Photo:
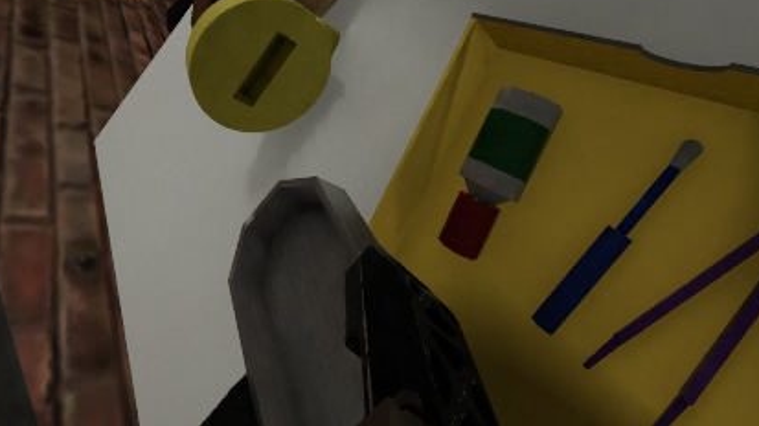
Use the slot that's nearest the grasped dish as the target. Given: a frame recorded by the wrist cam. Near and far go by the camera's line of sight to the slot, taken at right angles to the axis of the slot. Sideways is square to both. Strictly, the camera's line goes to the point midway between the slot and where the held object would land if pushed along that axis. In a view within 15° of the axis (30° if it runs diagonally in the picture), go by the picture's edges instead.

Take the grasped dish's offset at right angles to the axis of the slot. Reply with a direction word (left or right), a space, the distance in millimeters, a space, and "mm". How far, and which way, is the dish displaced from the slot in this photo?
left 32.3 mm

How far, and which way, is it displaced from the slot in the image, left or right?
32.3 mm left
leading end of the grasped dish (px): (275, 208)
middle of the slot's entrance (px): (264, 70)
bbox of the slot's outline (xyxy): [232, 31, 297, 107]
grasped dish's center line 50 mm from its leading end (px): (312, 303)

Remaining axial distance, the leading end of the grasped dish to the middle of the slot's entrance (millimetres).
Unclear at this size: probably 135 to 167 mm. A closer look would settle it.
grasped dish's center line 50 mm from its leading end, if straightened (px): (314, 303)
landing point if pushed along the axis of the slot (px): (221, 78)
